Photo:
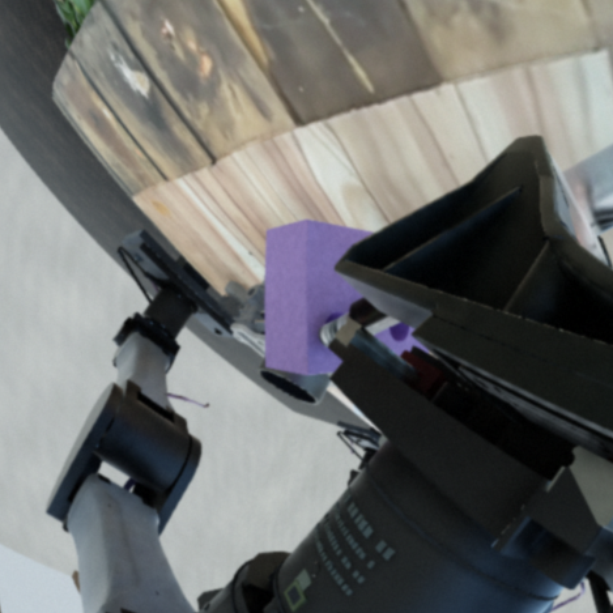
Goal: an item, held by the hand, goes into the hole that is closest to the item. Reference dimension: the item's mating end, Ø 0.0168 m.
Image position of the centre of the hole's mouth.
[338, 329]

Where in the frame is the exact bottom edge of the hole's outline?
[337, 347]

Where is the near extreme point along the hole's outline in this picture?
[324, 328]

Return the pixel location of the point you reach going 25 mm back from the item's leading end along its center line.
[364, 317]

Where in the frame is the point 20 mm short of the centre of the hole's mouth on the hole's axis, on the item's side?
[367, 330]

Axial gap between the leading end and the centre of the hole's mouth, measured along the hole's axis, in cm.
0.28 cm

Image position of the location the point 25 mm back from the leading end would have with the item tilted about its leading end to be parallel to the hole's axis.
[364, 339]

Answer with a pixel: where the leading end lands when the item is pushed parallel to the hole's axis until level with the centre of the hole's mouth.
[323, 336]

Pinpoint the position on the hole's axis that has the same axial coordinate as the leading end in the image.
[342, 329]

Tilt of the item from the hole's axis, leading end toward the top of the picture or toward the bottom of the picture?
down

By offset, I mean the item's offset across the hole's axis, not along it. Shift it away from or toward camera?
Away

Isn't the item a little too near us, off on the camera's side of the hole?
Yes

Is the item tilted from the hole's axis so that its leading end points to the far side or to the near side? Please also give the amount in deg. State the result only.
5° to the near side

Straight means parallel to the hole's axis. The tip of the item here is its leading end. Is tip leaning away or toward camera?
toward
